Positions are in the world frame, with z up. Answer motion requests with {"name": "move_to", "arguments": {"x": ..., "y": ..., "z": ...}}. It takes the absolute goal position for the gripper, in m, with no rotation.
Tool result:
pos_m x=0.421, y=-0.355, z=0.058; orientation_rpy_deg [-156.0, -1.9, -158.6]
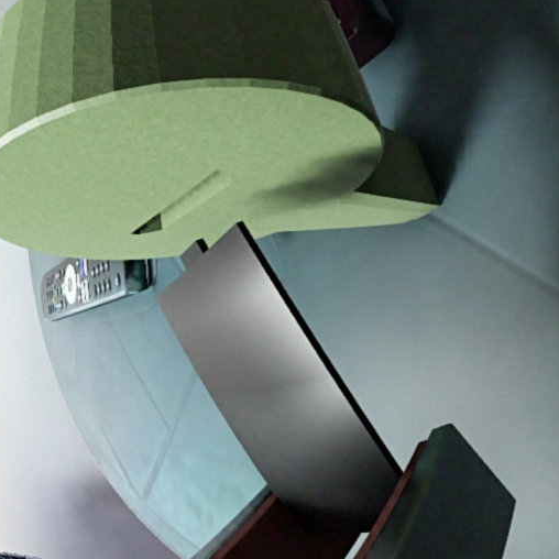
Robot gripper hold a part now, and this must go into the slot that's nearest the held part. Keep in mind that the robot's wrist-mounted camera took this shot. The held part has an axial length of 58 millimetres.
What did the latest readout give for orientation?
[-156.0, -1.9, -158.6]
